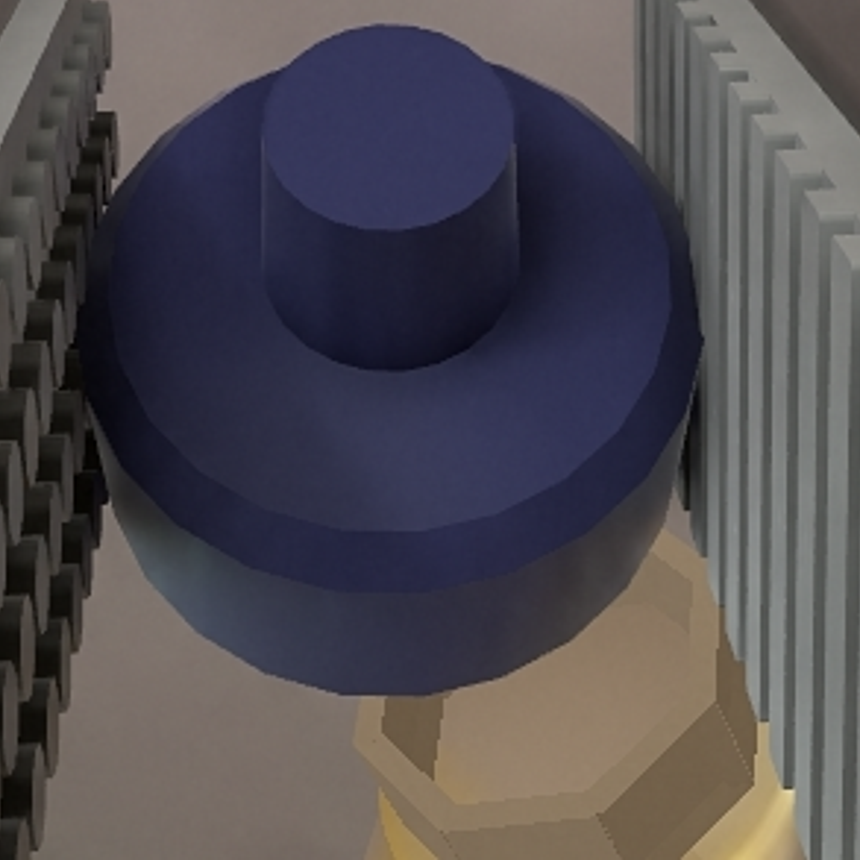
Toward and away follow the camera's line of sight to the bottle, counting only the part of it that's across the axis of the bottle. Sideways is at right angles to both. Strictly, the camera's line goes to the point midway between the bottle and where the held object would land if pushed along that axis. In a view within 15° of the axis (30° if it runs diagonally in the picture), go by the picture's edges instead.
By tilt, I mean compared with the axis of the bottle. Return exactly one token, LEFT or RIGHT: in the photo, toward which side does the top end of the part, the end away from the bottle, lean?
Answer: RIGHT

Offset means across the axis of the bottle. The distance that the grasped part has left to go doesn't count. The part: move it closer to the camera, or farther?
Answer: Farther

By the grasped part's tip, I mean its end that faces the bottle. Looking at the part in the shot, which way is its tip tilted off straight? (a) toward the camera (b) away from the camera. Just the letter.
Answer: b
